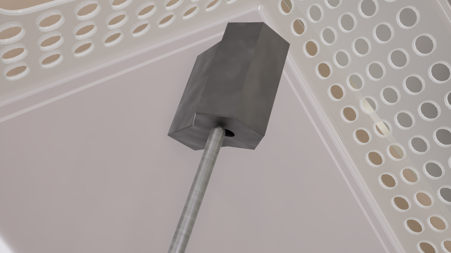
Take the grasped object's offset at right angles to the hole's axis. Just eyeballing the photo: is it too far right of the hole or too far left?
It's too far left.
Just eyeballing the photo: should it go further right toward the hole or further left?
It should go further right.
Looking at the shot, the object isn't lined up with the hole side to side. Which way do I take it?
Right
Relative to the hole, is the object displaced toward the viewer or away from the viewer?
Toward the viewer
